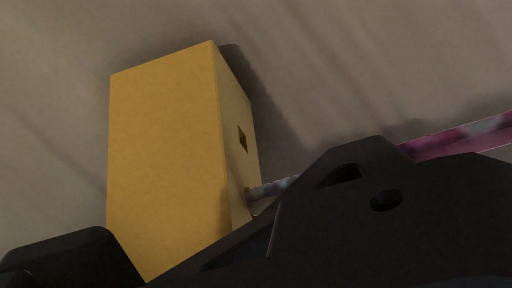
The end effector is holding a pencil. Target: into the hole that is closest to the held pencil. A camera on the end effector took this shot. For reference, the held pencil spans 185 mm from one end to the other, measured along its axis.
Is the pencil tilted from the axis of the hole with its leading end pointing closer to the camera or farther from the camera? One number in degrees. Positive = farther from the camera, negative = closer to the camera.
6
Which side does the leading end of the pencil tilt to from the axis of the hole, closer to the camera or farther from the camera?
Farther
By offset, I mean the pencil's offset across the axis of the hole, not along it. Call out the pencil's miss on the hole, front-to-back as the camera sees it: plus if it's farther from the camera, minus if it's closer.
-4.7 mm
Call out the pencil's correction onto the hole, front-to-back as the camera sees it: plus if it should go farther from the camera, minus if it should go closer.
+4.7 mm
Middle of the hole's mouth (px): [250, 202]
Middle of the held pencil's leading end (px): [250, 203]
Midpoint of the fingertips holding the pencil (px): [362, 162]
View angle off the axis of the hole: 76°
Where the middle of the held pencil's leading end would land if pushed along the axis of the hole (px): [246, 204]
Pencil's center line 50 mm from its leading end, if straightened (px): [446, 146]
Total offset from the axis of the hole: 4.7 mm
